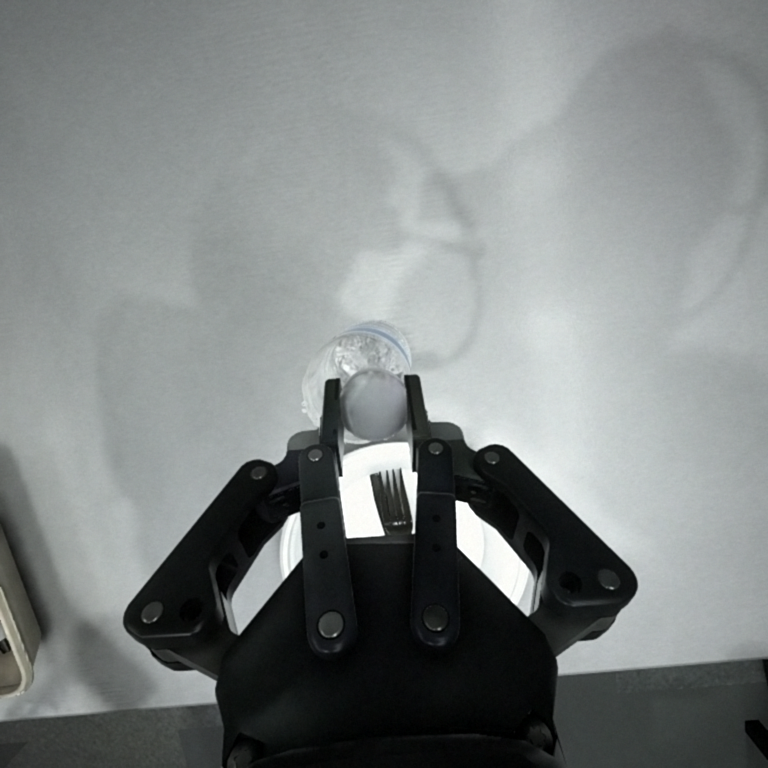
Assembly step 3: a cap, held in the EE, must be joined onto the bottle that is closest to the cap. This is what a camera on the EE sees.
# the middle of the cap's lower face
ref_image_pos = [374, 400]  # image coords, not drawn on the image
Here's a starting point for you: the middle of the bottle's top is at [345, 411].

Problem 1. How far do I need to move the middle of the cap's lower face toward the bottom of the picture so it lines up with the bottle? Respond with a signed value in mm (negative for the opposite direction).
6.9
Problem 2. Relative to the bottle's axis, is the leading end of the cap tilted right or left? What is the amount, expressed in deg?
4° left
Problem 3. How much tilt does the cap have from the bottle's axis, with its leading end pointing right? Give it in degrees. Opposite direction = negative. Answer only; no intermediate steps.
-4
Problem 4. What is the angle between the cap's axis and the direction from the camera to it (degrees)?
13
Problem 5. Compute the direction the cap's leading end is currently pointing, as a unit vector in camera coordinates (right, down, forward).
[-0.02, -0.18, 0.98]
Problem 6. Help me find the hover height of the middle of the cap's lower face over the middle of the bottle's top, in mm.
7.4
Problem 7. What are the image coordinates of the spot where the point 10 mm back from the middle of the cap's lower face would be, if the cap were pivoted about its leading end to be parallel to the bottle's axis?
[372, 406]
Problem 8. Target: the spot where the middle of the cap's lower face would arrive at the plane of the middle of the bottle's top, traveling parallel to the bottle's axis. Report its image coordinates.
[375, 397]
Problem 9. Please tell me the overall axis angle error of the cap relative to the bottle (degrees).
4
